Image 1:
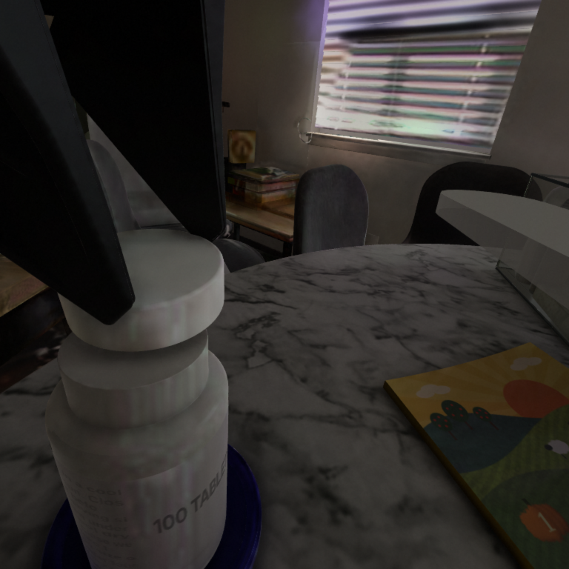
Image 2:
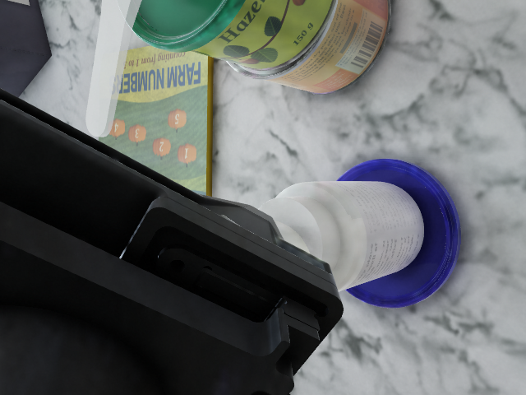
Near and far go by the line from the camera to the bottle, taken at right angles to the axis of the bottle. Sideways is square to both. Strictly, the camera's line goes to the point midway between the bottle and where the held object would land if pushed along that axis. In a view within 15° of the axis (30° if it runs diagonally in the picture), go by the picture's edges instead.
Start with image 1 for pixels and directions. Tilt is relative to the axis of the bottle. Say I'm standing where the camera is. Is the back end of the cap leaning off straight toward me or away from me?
Toward
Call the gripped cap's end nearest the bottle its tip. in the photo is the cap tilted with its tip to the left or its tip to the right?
right
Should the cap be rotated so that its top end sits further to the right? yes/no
yes
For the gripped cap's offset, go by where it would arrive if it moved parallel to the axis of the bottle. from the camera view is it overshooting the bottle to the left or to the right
to the right
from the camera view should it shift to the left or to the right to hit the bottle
to the left
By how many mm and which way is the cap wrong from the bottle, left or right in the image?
5 mm right
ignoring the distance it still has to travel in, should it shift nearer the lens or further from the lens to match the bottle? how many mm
nearer the lens, 13 mm
